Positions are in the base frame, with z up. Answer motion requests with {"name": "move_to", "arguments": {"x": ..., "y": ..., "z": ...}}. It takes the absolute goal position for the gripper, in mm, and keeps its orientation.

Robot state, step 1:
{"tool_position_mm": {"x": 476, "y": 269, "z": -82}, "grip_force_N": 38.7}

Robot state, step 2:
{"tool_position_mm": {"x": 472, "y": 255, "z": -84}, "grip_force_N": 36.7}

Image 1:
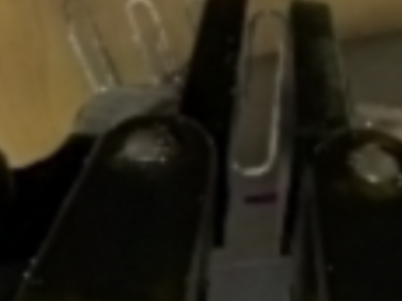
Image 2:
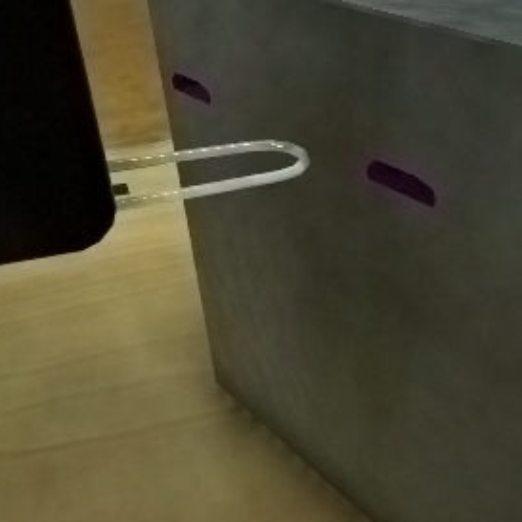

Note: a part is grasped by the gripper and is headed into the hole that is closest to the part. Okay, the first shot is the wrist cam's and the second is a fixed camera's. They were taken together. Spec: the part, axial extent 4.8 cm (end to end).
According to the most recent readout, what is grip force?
36.7 N

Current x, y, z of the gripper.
{"x": 472, "y": 255, "z": -84}
